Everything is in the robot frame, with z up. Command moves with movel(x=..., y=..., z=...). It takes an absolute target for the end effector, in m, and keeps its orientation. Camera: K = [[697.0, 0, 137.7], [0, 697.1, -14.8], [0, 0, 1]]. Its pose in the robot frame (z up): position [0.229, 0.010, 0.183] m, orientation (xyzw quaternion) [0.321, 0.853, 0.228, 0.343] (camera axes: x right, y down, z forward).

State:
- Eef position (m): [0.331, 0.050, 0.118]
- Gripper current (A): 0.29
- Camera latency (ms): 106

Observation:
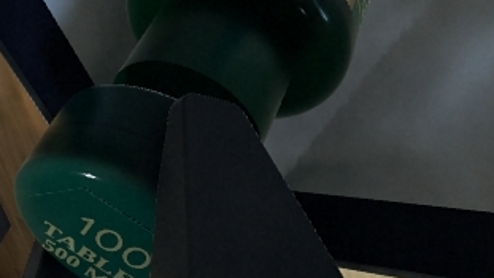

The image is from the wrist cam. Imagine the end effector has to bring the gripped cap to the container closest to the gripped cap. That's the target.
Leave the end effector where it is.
movel(x=0.331, y=0.050, z=0.118)
